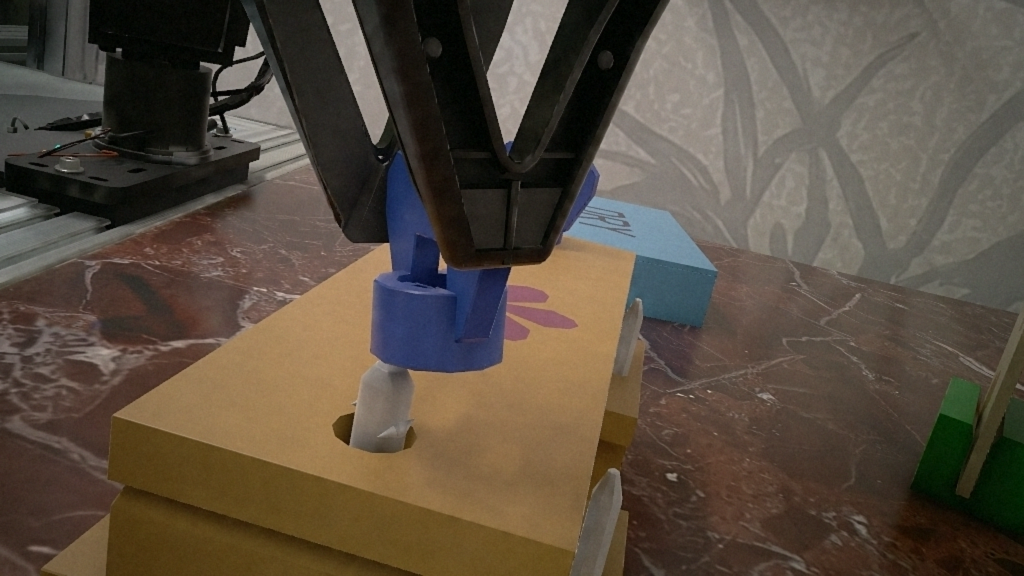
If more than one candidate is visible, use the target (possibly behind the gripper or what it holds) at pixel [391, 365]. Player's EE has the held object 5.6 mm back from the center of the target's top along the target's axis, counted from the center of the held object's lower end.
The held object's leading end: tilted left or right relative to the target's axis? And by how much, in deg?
right, 7 degrees

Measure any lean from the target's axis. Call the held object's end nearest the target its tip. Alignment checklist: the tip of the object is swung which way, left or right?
right

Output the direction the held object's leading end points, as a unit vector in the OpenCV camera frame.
[-0.07, 0.98, 0.18]

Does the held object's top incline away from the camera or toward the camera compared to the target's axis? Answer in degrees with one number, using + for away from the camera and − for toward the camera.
7

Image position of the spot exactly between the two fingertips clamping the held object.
[425, 239]

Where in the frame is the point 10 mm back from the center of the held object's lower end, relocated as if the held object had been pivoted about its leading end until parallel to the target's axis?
[448, 298]

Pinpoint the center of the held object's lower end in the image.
[437, 355]

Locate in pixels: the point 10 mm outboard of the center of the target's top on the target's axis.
[401, 310]

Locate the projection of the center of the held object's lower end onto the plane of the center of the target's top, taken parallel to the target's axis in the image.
[431, 386]

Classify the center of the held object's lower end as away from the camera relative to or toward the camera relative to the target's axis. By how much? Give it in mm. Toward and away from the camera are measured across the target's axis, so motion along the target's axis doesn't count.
toward, 5.8 mm

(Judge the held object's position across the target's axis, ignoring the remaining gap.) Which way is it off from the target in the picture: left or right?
Right

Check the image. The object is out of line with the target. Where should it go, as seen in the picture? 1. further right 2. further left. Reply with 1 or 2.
2

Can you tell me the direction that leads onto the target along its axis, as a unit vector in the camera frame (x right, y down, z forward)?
[-0.21, 0.93, 0.29]
